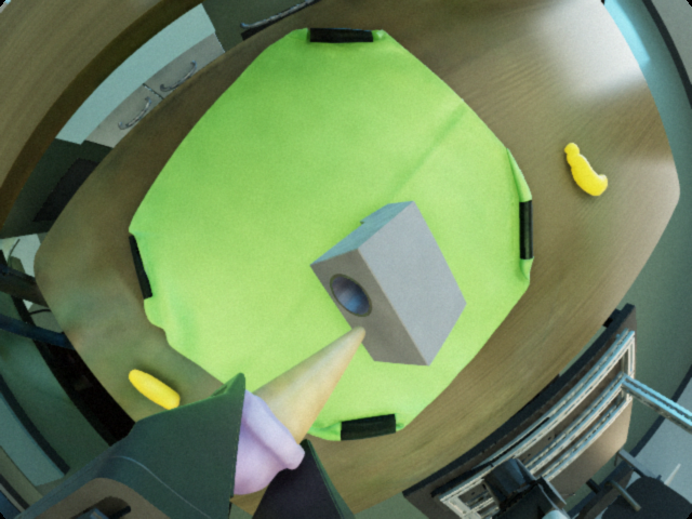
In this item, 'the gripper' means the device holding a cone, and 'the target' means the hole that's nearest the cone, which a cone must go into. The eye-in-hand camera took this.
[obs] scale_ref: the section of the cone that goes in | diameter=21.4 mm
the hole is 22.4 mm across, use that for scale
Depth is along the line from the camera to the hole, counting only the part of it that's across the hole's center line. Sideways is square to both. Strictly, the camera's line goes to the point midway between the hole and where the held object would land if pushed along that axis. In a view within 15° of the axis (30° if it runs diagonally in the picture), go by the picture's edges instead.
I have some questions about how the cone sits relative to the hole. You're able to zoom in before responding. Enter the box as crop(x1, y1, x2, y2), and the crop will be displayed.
crop(220, 250, 460, 490)
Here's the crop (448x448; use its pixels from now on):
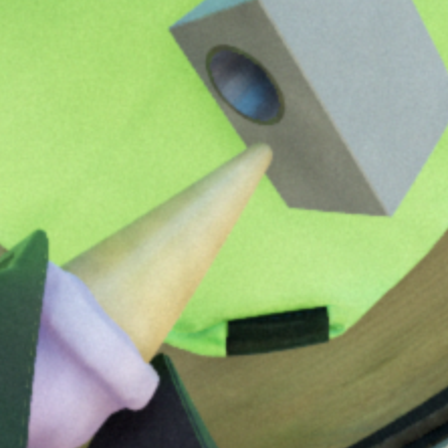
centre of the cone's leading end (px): [267, 146]
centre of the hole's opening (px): [243, 86]
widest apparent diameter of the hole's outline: 86 px
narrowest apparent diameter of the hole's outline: 46 px
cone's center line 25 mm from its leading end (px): [198, 218]
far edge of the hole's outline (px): [230, 103]
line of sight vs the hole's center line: 58°
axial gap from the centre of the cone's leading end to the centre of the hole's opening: 9.2 mm
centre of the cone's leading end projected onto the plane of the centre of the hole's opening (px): [289, 122]
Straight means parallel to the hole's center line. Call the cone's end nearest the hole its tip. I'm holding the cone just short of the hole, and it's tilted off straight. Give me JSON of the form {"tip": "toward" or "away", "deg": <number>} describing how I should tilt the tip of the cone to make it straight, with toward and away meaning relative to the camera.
{"tip": "away", "deg": 6}
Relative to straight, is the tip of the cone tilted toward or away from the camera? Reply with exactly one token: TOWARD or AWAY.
TOWARD
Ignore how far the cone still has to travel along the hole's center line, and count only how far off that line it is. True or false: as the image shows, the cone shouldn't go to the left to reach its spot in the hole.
False
